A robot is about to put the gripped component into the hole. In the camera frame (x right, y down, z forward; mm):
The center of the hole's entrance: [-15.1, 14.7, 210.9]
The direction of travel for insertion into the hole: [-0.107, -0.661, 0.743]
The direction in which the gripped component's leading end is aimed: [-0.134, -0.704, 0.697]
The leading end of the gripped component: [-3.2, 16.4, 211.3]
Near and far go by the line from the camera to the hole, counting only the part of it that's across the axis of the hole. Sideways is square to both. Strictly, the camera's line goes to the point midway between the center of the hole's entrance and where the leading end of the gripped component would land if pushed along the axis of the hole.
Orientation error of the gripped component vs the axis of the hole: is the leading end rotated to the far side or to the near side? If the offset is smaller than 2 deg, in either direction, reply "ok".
near side

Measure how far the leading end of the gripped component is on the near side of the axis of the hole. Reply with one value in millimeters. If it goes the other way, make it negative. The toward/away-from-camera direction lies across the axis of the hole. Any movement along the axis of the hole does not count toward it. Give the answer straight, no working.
-2.1

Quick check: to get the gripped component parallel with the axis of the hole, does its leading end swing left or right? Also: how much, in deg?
1 deg right

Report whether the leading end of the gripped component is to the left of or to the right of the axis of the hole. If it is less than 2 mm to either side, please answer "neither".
right
